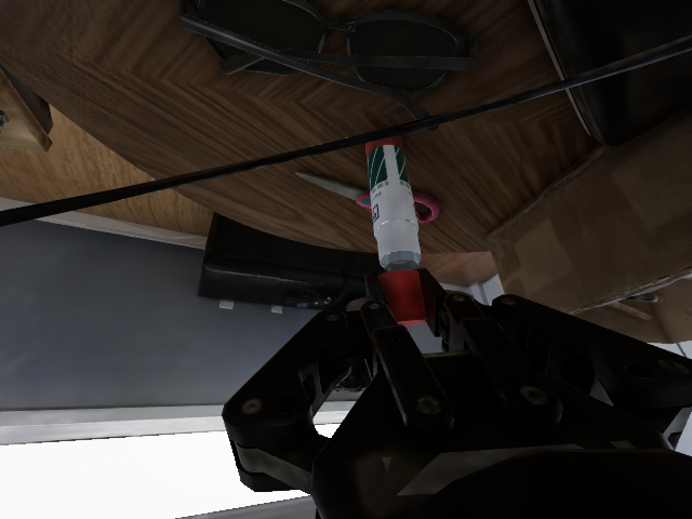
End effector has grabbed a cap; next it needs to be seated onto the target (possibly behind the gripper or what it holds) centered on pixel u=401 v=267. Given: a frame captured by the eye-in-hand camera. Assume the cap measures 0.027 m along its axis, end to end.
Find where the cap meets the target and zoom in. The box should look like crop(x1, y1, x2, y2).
crop(350, 250, 460, 360)
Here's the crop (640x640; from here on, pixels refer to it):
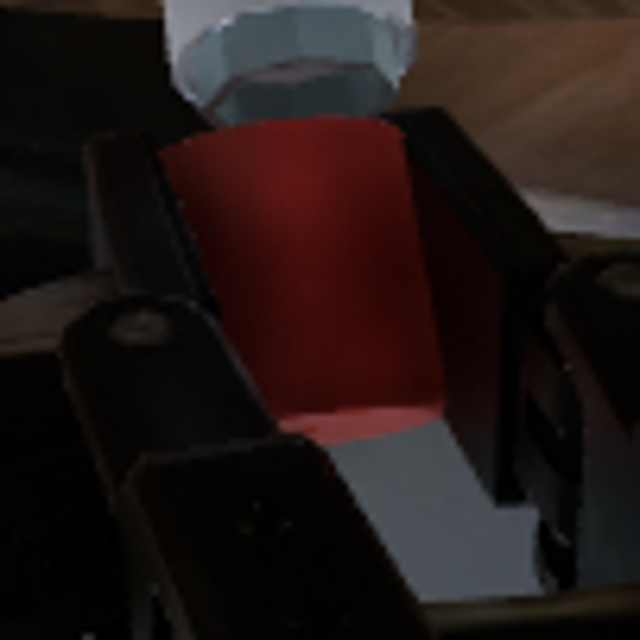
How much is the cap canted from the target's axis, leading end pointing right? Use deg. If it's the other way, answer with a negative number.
-1
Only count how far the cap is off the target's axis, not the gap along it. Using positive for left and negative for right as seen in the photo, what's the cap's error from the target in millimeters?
+4 mm
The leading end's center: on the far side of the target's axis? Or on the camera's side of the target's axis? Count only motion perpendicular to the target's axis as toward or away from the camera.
far side
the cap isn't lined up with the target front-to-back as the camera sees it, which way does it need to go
forward, toward the camera
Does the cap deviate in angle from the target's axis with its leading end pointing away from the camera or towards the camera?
towards
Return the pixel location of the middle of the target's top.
[299, 104]
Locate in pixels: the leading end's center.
[269, 159]
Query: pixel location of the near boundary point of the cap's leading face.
[262, 119]
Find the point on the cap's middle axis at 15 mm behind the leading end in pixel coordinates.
[293, 309]
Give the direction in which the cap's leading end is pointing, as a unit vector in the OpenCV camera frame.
[-0.09, -0.93, 0.35]
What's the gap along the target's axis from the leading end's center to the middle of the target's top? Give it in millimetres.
3 mm
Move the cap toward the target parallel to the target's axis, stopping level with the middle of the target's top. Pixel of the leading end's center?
[266, 136]
